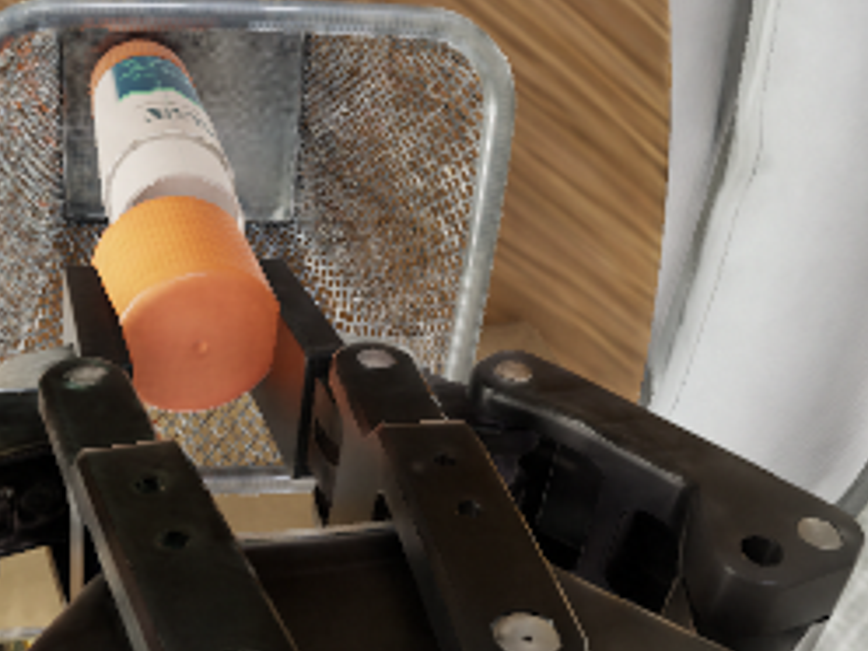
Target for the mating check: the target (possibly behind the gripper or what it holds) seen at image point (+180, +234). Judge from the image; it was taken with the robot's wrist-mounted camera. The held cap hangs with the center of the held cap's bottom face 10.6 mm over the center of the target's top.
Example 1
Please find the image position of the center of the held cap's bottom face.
[170, 266]
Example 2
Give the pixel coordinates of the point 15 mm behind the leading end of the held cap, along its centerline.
[187, 313]
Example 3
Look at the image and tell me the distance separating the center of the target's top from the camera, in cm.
18.0 cm
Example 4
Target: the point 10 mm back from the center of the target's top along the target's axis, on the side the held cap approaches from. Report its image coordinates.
[187, 257]
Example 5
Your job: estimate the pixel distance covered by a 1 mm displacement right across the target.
5.5
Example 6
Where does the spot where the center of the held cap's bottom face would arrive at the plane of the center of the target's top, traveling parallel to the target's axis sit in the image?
[164, 241]
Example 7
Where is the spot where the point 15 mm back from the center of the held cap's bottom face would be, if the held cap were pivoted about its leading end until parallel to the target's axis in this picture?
[180, 307]
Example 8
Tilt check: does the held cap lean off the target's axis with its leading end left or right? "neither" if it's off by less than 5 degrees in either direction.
neither
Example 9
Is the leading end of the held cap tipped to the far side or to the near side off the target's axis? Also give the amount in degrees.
6 degrees to the near side
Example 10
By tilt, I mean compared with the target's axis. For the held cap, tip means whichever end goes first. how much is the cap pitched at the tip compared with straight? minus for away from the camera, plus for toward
+6°
